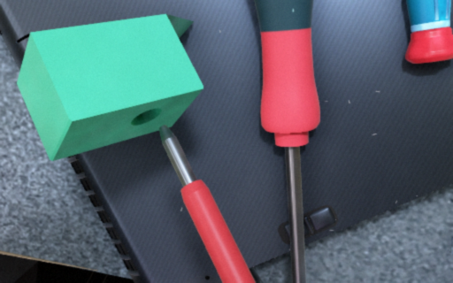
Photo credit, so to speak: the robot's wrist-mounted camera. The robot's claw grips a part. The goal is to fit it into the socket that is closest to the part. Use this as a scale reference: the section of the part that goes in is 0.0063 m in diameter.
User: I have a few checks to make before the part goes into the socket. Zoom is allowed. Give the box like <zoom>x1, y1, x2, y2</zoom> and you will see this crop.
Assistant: <zoom>70, 70, 250, 250</zoom>
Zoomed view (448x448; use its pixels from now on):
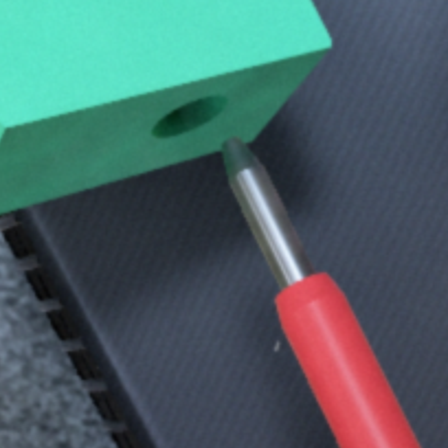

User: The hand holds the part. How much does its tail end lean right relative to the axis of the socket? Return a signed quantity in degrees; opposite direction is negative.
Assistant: 0.0

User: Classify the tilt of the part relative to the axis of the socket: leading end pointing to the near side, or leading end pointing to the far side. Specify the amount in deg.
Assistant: 4.5° to the far side

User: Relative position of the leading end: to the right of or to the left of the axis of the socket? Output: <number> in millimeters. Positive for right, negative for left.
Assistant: 2

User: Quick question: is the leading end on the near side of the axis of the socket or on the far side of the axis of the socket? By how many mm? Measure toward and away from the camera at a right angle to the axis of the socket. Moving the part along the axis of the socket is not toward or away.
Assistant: 2 mm to the near side
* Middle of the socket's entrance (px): [190, 116]
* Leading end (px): [230, 141]
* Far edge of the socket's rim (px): [196, 128]
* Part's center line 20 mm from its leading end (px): [317, 319]
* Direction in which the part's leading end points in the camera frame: [-0.45, -0.85, 0.28]
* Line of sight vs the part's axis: 69.0°
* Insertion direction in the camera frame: [-0.45, -0.87, 0.21]
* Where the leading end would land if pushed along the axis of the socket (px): [210, 101]
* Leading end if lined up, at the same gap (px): [209, 156]
